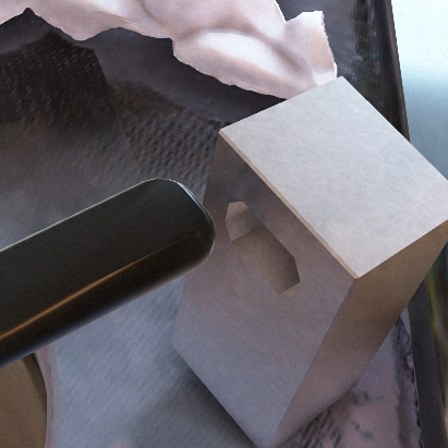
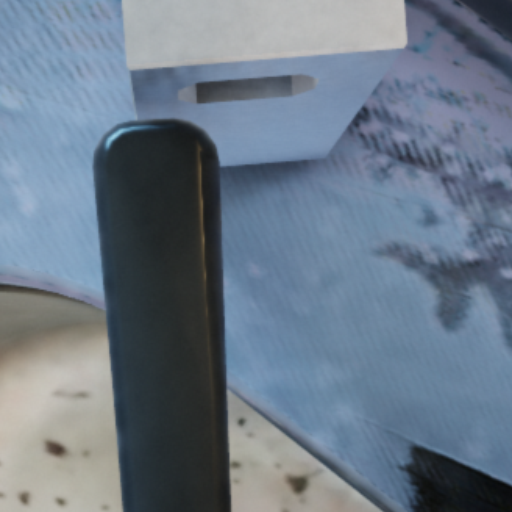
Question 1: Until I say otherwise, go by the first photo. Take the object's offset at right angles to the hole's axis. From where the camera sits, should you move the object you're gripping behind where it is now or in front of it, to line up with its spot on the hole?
In front
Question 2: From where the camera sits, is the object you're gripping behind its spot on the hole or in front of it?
Behind
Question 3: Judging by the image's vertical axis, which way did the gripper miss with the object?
Up
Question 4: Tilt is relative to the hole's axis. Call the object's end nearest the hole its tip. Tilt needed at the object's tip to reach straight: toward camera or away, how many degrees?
Away, 2°
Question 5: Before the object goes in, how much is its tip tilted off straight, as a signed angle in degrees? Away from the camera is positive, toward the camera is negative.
-2°
